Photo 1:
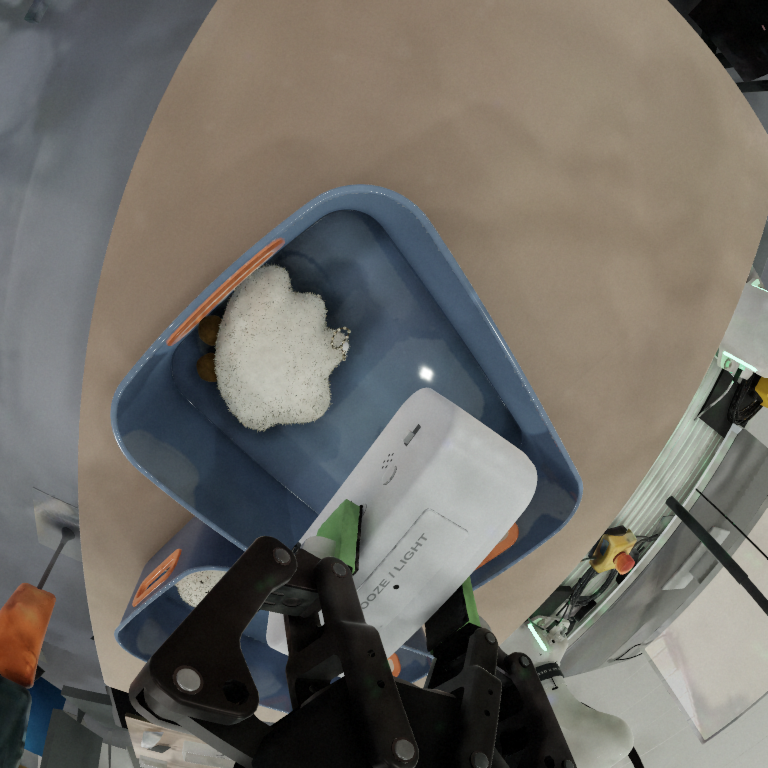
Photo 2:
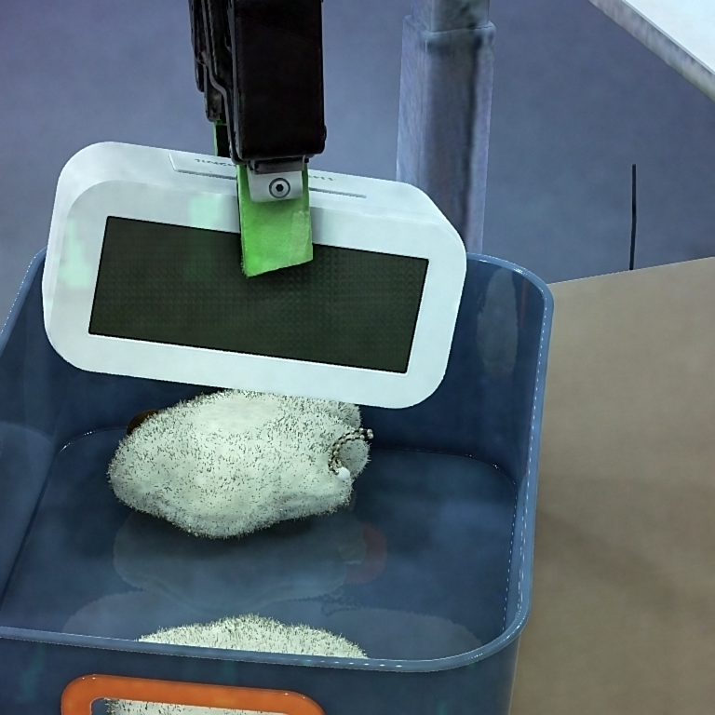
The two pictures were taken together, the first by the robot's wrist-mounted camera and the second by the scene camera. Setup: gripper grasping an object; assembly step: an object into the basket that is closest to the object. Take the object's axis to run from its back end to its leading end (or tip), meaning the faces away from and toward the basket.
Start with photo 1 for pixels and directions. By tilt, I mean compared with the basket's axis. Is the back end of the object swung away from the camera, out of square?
No
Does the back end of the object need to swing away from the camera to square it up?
Yes
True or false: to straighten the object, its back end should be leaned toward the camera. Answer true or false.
false
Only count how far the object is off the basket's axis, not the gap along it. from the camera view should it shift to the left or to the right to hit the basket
to the right
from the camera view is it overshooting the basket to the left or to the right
to the left
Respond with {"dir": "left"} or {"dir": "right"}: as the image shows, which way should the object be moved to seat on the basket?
{"dir": "right"}
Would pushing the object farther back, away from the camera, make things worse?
Yes
